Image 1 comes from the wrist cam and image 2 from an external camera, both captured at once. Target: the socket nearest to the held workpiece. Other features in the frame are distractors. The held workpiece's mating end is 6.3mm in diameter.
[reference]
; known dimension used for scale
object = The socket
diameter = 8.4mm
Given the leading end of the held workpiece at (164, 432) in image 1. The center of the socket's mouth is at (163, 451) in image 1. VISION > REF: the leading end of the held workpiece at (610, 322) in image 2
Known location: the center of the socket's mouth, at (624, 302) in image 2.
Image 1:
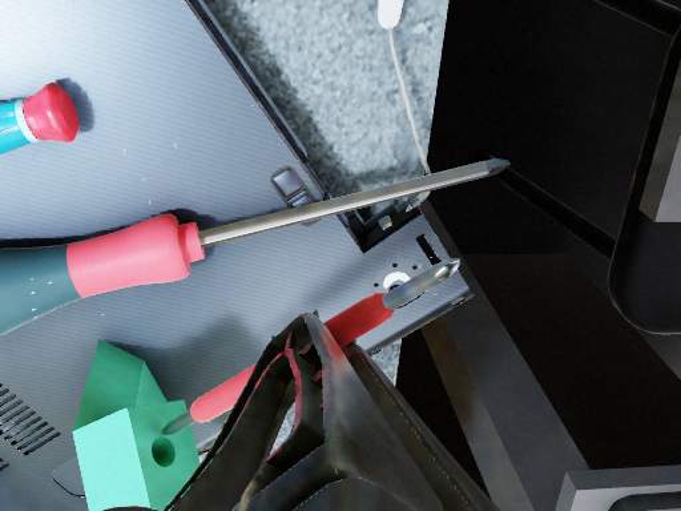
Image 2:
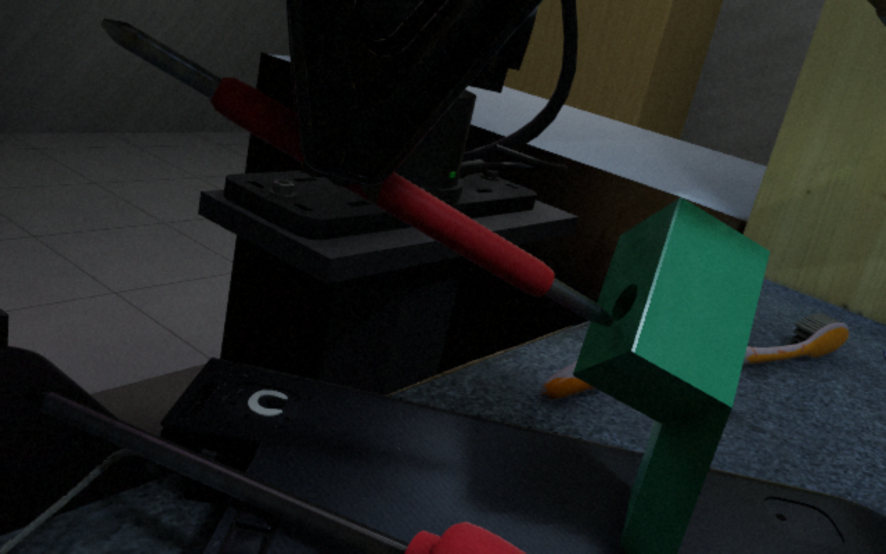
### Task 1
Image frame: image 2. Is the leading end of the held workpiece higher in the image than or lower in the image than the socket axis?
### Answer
lower

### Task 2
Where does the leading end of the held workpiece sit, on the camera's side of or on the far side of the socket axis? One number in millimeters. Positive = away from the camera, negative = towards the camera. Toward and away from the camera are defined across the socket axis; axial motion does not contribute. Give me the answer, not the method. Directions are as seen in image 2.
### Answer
-1.7

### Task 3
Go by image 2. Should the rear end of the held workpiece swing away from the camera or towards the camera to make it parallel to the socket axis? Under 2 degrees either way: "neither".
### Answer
away
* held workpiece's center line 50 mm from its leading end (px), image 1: (281, 364)
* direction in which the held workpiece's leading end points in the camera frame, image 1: [-0.69, 0.46, 0.56]
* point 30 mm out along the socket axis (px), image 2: (495, 228)
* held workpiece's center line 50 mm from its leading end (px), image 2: (396, 195)
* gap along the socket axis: 1.1 mm
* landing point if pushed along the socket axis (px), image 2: (615, 325)
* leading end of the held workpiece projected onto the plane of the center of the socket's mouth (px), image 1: (161, 433)
